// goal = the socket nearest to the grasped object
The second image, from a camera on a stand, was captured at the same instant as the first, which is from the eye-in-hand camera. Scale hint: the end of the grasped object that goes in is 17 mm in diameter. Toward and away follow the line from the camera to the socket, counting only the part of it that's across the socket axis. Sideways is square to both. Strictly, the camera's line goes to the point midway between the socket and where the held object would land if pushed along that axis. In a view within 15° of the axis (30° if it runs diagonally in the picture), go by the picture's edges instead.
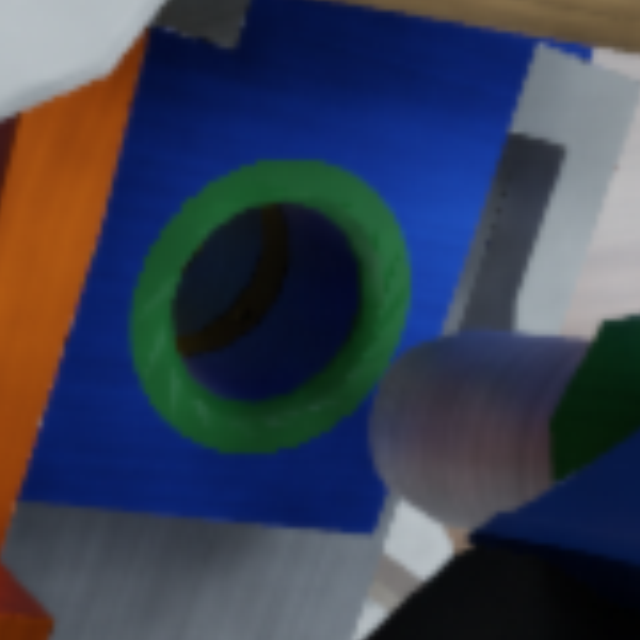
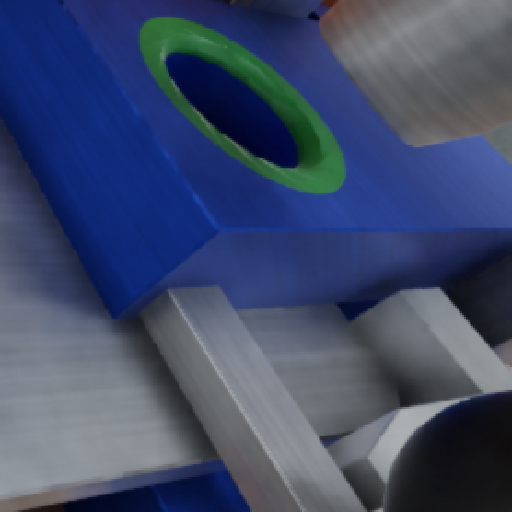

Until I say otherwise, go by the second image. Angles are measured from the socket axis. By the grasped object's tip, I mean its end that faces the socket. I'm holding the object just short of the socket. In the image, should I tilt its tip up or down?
Down

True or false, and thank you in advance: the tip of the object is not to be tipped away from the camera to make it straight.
False

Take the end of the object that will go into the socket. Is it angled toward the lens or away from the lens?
Toward the lens

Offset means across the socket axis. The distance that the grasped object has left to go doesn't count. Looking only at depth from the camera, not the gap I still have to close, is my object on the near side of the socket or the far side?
It's on the near side.

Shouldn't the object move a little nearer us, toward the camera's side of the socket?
No

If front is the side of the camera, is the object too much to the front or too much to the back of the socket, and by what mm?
Too much to the front, 8.4 mm.

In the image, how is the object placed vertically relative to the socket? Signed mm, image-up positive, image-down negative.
-6.9 mm
